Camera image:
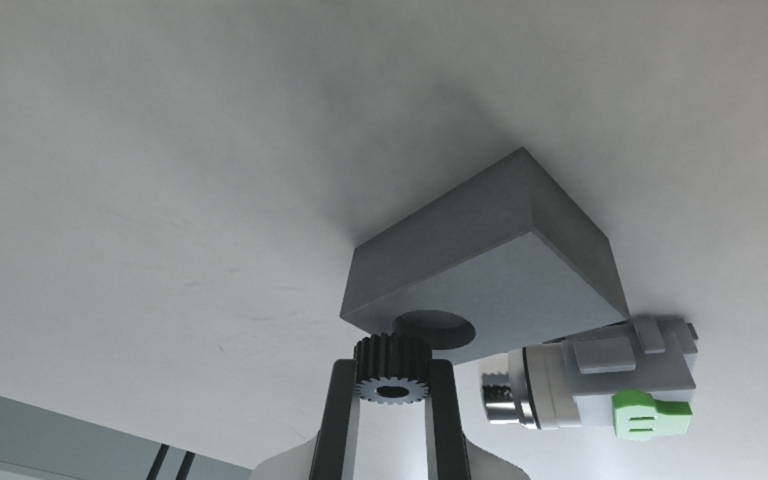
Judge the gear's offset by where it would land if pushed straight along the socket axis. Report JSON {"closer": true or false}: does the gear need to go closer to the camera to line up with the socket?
{"closer": true}
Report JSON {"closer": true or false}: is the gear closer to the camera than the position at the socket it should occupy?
{"closer": false}
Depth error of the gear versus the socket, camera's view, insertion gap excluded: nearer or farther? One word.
farther
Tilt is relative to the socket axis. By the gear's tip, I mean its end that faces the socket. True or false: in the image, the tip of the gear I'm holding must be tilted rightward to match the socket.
True
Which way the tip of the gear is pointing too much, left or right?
It points too much to the left.
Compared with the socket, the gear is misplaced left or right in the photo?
Left
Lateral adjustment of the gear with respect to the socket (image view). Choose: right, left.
Right
